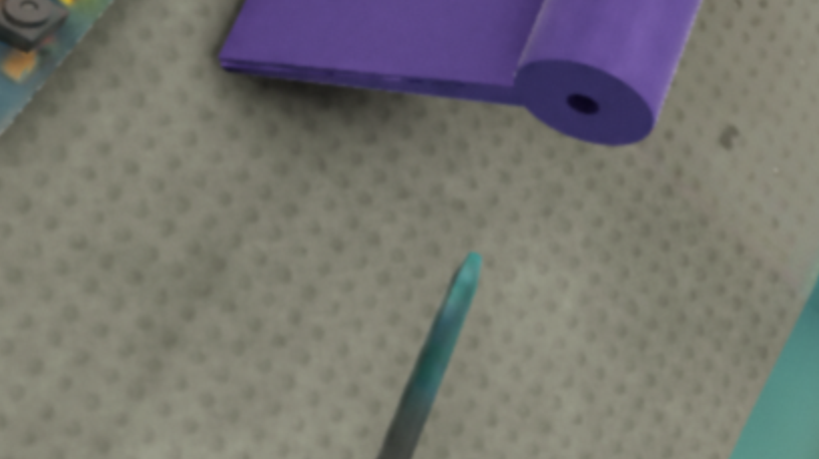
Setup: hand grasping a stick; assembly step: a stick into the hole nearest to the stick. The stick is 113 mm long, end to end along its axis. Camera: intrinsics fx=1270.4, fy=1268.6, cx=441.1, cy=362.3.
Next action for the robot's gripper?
Swing the stick's rear end 6° to the far side, pivoting on its leading end. Move the stick 6 mm right and 4 mm to the far side. Then slide it straight in.

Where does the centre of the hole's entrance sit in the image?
[582, 104]

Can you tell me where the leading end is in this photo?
[474, 256]

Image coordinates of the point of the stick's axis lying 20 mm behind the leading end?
[416, 399]

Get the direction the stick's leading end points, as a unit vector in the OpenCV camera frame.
[0.34, -0.86, 0.38]

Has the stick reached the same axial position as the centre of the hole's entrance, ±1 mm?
no

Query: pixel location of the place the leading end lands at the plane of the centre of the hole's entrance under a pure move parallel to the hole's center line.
[548, 72]
